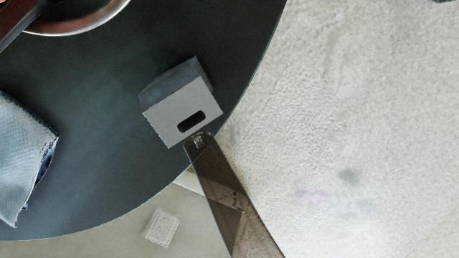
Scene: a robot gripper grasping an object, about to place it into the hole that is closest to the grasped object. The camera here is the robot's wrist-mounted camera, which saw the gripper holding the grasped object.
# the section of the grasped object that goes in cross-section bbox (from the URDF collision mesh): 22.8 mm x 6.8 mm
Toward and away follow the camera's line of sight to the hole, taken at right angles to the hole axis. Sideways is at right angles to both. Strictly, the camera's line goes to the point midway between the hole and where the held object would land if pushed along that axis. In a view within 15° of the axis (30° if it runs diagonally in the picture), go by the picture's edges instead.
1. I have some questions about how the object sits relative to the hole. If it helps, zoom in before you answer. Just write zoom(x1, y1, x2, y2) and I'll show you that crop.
zoom(150, 100, 270, 220)
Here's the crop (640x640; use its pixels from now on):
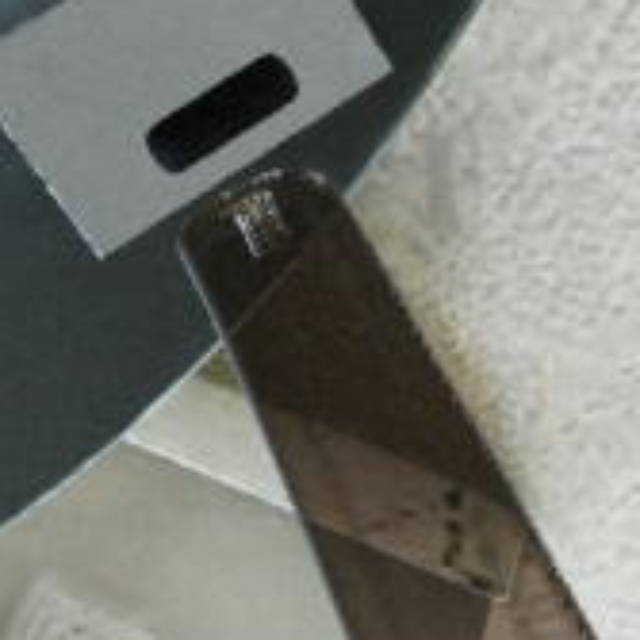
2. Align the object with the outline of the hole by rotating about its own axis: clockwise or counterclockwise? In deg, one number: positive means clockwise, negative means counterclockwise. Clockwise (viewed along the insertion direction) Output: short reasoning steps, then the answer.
Across its leading end, its midline runs from (202, 222) to (291, 178)
Matched to the hole, that would run from (205, 227) to (288, 173)
So it's rolled about 7° clockwise
Final answer: -7
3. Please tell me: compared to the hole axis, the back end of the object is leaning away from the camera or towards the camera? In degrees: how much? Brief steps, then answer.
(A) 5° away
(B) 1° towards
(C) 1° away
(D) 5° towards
If it were straight, the object would be seen about 25° from end-on
It's seen about 20° from end-on
Its back end leans 25 - 20 = 5° towards the camera, so its leading end points away from the camera
Final answer: D
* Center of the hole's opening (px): (222, 113)
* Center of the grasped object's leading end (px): (246, 200)
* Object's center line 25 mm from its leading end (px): (278, 260)
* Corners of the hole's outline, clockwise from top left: (137, 135), (276, 45), (306, 92), (169, 181)
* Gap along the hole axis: 31.8 mm
